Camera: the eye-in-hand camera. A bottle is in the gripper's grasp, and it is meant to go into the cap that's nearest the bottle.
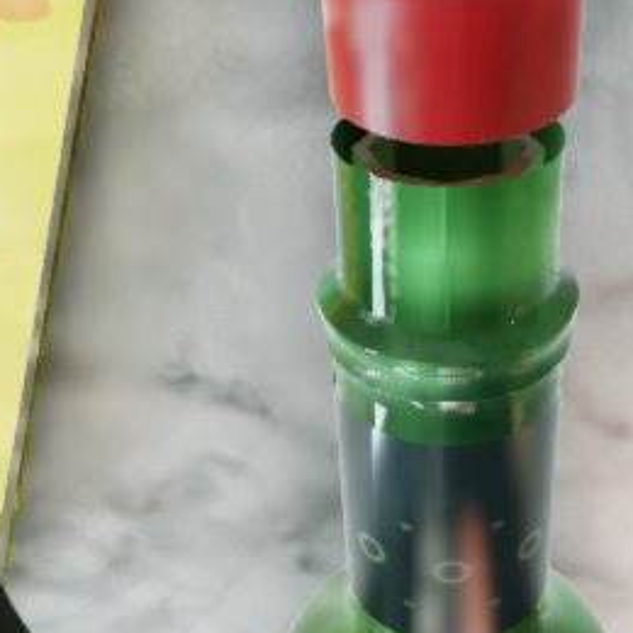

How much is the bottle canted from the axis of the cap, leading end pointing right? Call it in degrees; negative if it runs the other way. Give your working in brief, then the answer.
Leading end at x=447, y=134
50 mm back along its center line: x=448, y=513
If it were straight, that would be at x=452, y=491
The difference has a component of 4.2 px left
At about 8.13 px/mm, that's 4.2 / 8.13 = 0.5 mm
Its back end leans asin(0.5 / 50) = 1° that way, so its leading end points right
Answer: 1

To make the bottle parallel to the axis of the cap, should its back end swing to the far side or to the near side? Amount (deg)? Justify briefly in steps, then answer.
Leading end at x=447, y=134
50 mm back along its center line: x=448, y=513
If it were straight, that would be at x=452, y=491
The difference has a component of 23.2 px to the near side
At about 6.31 px/mm, that's 23.2 / 6.31 = 3.7 mm
Its back end leans asin(3.7 / 50) = 4° that way, so its leading end points to the far side
Answer: far side, 4°

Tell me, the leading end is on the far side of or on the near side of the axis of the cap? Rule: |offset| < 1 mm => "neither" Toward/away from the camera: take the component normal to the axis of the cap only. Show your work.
Leading end at x=447, y=134, cap at x=453, y=86
Gap along the axis ≈ 3.9 mm
Pushed straight in, it lands at x=447, y=96
Its miss has a component of 9.9 px to the near side
Scale that way ≈ 4.66 px/mm
Offset = 9.9 / 4.66 = 2.1 mm
Answer: near side

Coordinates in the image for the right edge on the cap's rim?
x=574, y=84

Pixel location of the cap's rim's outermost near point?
x=454, y=143

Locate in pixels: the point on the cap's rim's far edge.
x=452, y=39

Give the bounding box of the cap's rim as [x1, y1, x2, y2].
[335, 39, 574, 143]

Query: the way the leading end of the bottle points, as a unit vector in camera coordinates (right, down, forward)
[-0.02, -0.85, -0.52]
